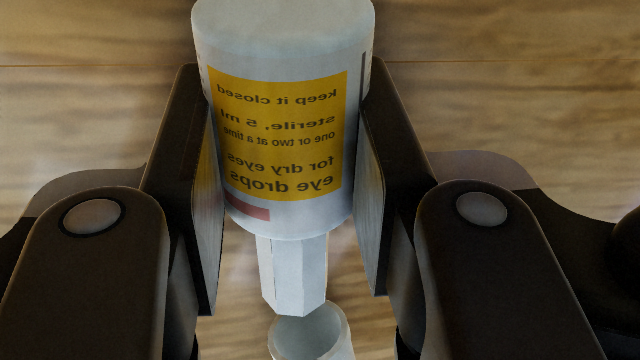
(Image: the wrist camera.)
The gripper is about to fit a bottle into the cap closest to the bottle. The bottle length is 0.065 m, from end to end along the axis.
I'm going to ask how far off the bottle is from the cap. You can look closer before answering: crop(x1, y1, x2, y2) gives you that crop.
crop(90, 30, 420, 360)
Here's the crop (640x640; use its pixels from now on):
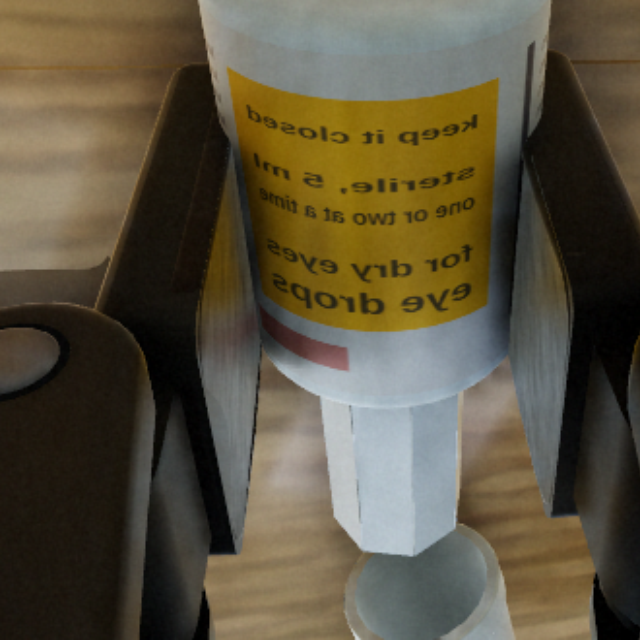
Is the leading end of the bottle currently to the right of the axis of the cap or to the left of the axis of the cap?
Right
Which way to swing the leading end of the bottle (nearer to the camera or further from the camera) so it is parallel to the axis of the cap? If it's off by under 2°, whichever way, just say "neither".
Nearer
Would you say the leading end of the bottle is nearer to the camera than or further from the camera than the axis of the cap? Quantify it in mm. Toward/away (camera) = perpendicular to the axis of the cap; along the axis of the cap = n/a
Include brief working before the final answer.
Leading end at [398, 501], cap at [420, 582]
Gap along the axis ≈ 11.3 mm
Pushed straight in, it lands at [421, 562]
Its miss has a component of 18.0 px further from the camera
Scale that way ≈ 6.49 px/mm
Offset = 18.0 / 6.49 = 2.8 mm
Answer: Further, 2.8 mm
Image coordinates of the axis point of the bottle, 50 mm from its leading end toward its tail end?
[382, 127]
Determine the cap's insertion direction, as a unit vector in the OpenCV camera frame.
[0.22, 0.79, 0.57]
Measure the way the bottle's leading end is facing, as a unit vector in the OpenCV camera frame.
[-0.01, 0.76, 0.65]
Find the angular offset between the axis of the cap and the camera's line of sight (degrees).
39°
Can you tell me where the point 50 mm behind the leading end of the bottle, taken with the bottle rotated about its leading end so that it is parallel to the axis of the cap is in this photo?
[251, 115]
